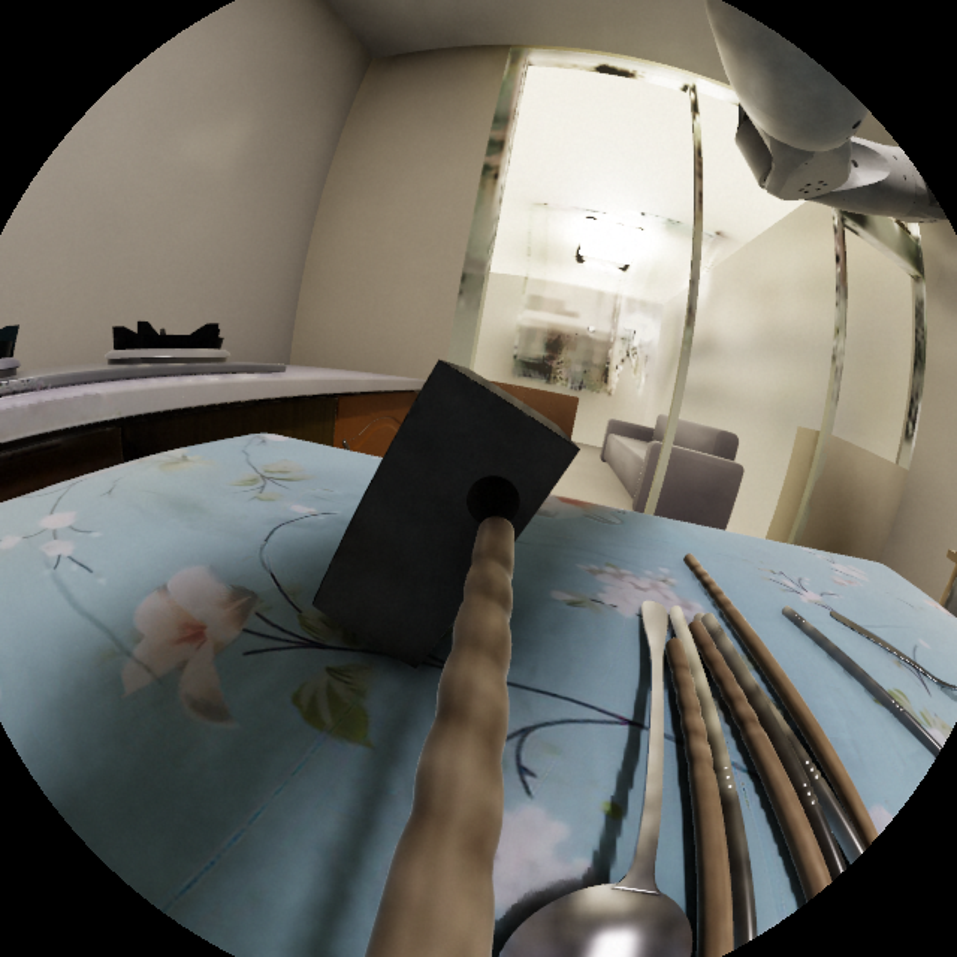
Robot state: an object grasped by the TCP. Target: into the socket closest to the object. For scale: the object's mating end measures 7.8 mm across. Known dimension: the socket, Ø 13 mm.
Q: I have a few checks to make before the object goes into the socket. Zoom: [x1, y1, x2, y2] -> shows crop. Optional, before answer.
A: [460, 460, 610, 610]
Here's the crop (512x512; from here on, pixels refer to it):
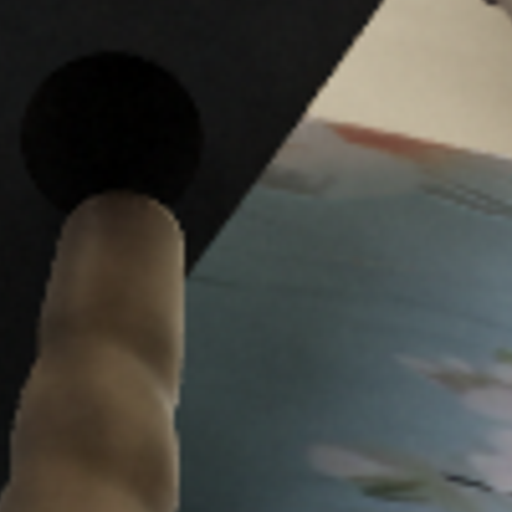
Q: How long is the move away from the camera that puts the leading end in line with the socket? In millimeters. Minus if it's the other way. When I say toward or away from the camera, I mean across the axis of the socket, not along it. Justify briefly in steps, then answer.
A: Leading end at (122, 243), socket at (111, 141)
Gap along the axis ≈ 11.8 mm
Pushed straight in, it lands at (131, 179)
Its miss has a component of 34.6 px away from the camera
Scale that way ≈ 13.23 px/mm
Offset = 34.6 / 13.23 = 2.6 mm
=> -2.6
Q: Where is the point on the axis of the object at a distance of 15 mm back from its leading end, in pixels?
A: (107, 356)
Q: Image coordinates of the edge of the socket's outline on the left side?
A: (21, 125)
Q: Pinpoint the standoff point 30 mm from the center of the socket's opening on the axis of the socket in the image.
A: (71, 331)
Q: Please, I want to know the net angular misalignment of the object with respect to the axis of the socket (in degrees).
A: 0°
